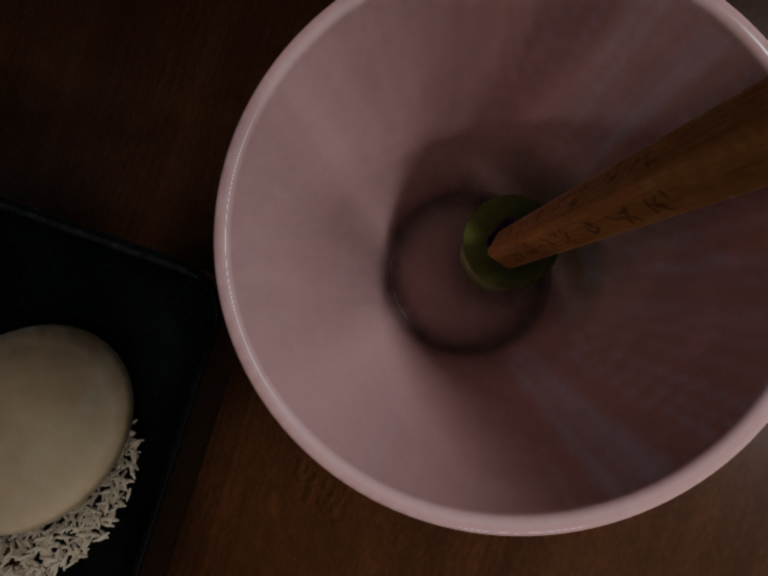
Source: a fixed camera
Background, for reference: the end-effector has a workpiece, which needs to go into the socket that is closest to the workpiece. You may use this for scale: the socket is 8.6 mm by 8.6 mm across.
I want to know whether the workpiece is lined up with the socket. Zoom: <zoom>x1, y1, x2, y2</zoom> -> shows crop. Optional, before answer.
<zoom>450, 200, 570, 320</zoom>
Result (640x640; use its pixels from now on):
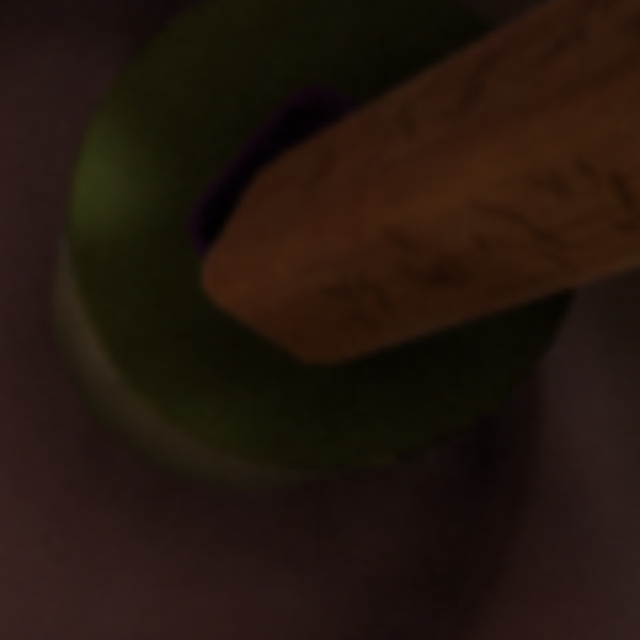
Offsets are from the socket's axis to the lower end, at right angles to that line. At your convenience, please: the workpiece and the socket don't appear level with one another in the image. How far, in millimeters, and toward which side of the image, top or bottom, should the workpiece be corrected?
Toward the top, 2.7 mm
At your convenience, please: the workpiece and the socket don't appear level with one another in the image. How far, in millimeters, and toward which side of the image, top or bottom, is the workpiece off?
Toward the bottom, 2.7 mm
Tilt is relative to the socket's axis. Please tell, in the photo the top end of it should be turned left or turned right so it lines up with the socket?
left
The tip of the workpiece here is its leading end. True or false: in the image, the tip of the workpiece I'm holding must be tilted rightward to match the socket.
True
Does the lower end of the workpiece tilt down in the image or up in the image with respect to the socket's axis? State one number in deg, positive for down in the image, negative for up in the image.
2.8
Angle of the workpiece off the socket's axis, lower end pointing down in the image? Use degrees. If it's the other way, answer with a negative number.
2.8
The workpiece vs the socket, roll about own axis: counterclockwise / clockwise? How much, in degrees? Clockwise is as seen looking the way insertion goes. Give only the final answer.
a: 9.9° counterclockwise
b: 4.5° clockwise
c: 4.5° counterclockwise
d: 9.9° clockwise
a
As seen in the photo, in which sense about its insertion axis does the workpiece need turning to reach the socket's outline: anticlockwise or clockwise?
clockwise
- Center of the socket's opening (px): x=323, y=217
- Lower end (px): x=294, y=264
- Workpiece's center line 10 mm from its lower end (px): x=402, y=216
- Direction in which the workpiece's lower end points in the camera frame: [-0.10, 0.08, 0.99]
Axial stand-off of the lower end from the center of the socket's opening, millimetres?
Hard to tell when looking along the axis: roughly 2 to 13 mm. A side view would settle it.
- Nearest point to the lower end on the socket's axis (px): x=341, y=198
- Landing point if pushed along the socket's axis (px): x=279, y=280
